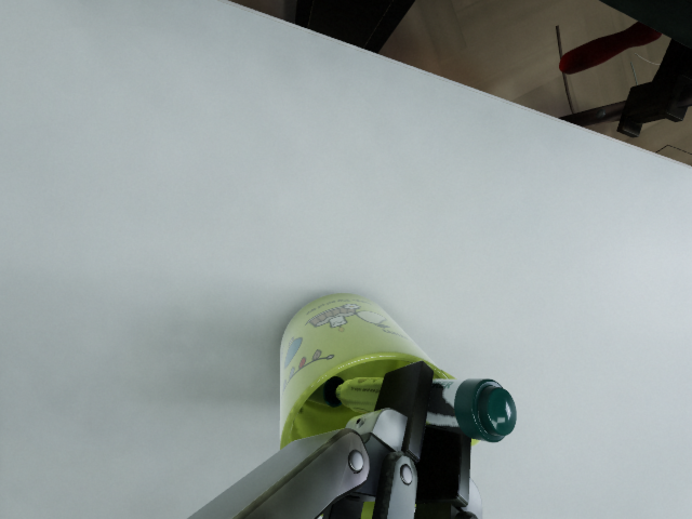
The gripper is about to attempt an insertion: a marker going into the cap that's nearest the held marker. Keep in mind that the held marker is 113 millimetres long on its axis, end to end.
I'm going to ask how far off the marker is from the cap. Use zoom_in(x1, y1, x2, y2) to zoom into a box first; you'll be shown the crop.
zoom_in(290, 320, 400, 430)
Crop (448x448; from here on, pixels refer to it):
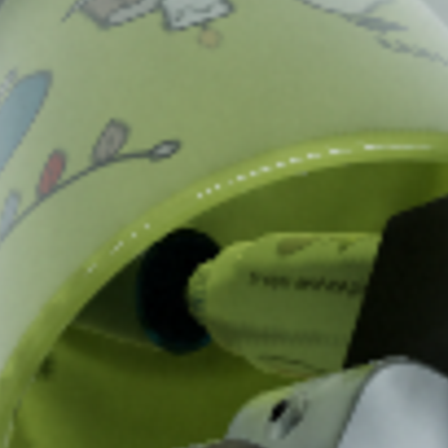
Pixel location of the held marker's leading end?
(189, 291)
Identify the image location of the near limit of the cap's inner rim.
(142, 286)
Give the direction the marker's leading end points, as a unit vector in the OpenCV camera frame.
[-0.50, 0.26, 0.82]
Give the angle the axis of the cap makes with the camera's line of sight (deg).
34
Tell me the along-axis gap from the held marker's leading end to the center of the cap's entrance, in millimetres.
5.6
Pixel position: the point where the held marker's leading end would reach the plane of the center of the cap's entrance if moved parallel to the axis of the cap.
(169, 289)
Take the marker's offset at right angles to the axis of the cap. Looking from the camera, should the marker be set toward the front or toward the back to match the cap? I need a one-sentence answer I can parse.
It should be set toward the back.
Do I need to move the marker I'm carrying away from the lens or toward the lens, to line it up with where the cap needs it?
I need to move it away from the lens.
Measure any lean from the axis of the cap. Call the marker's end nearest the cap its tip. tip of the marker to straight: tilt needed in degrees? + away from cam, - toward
-5°
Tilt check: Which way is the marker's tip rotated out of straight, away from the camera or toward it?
The tip is rotated 5° away from the camera.
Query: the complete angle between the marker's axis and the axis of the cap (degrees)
5
